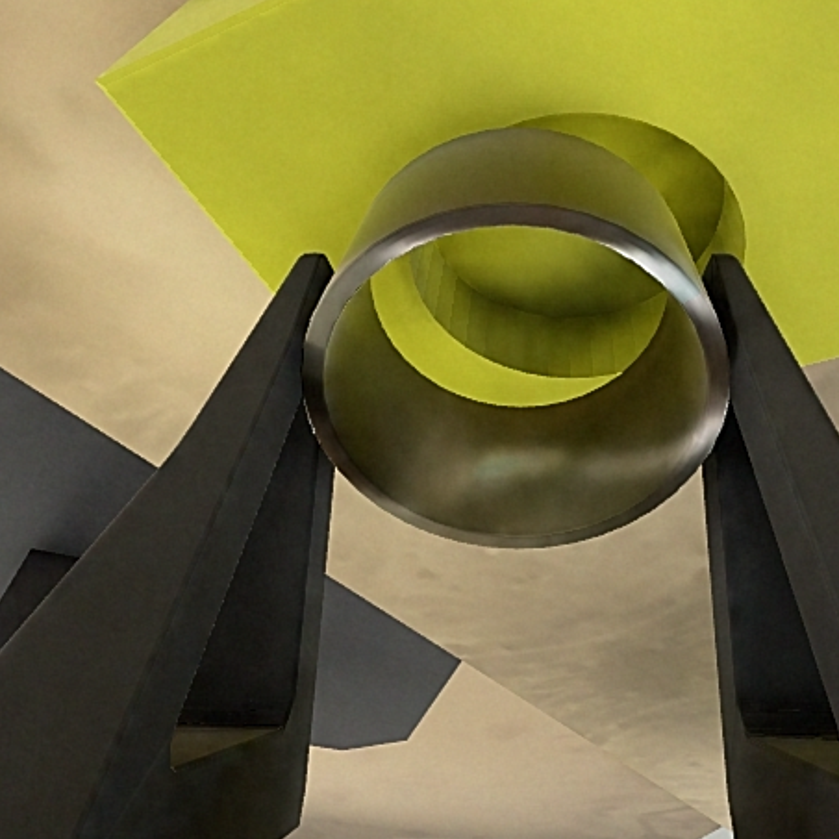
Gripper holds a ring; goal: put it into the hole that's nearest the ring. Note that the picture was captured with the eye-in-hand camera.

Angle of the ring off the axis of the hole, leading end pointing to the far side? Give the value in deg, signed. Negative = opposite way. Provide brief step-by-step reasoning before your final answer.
Leading end at [519, 288]
20 mm back along its center line: [516, 358]
If it were straight, that would be at [515, 378]
The difference has a component of 18.1 px to the near side
At about 4.86 px/mm, that's 18.1 / 4.86 = 3.7 mm
Its tail end leans asin(3.7 / 20) = 11° that way, so its leading end points to the far side
So: 11

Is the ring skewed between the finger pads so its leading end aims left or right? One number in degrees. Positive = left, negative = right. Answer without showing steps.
0

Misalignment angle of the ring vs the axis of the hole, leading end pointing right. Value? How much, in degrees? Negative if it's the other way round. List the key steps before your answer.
Leading end at [519, 288]
20 mm back along its center line: [516, 358]
If it were straight, that would be at [515, 378]
The difference has a component of 1.3 px right
At about 6.99 px/mm, that's 1.3 / 6.99 = 0.2 mm
Its tail end leans asin(0.2 / 20) = 1° that way, so its leading end points left
So: -1

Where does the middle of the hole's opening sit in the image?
[575, 264]

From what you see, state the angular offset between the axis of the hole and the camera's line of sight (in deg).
39 degrees

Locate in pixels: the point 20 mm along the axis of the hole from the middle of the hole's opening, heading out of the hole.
[580, 345]

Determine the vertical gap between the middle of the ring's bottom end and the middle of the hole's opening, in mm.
7.4 mm

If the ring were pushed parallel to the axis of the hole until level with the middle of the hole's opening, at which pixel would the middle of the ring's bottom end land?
[520, 260]
